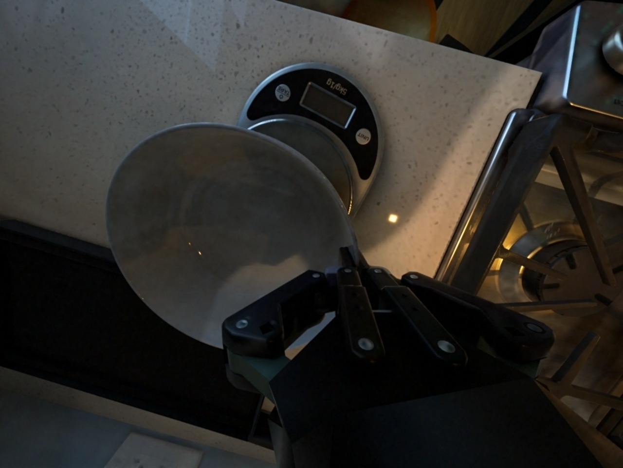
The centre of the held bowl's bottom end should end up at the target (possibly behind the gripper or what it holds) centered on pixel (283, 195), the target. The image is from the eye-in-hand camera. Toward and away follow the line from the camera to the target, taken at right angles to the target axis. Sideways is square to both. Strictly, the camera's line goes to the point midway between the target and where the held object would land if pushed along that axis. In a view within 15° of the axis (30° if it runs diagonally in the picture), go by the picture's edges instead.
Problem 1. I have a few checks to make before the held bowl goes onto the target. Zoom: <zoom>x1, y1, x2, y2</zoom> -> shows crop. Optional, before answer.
<zoom>60, 60, 430, 430</zoom>
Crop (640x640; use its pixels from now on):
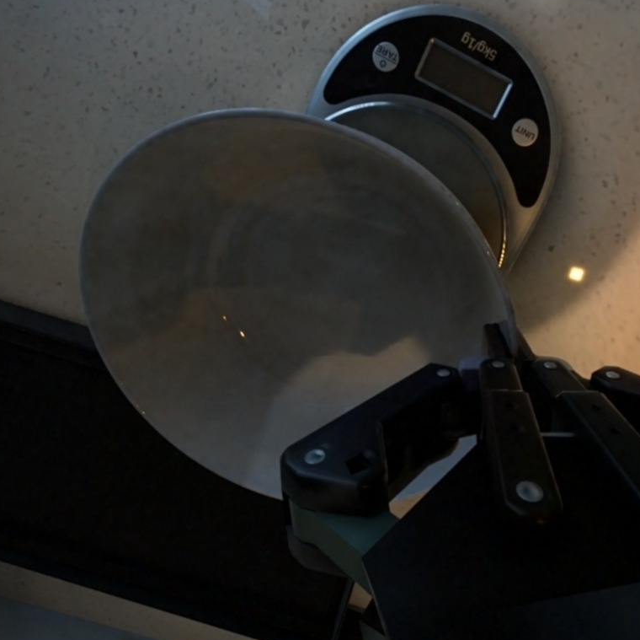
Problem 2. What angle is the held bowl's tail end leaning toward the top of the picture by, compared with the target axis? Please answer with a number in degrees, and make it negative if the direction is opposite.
-8
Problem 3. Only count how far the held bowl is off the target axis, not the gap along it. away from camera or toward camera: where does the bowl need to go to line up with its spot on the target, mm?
toward camera, 32.0 mm
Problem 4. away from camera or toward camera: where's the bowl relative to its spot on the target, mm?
away from camera, 32.0 mm
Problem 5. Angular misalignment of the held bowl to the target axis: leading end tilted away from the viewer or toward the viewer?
Toward
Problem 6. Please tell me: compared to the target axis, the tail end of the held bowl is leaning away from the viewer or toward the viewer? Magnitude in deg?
Away, 7°
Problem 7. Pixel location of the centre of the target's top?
(386, 234)
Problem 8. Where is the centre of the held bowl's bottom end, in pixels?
(347, 290)
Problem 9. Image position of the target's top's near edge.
(494, 170)
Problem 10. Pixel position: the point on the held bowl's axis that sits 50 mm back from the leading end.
(312, 333)
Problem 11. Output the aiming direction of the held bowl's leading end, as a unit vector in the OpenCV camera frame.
[0.10, -0.41, 0.91]
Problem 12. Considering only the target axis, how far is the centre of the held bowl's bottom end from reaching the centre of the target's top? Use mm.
Hard to tell when looking along the axis: roughly 5 to 29 mm. A look from the side would settle it.
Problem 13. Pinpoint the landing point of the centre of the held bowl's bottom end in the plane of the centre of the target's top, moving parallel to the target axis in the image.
(355, 284)
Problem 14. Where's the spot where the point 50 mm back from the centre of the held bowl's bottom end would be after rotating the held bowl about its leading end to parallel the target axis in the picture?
(313, 315)
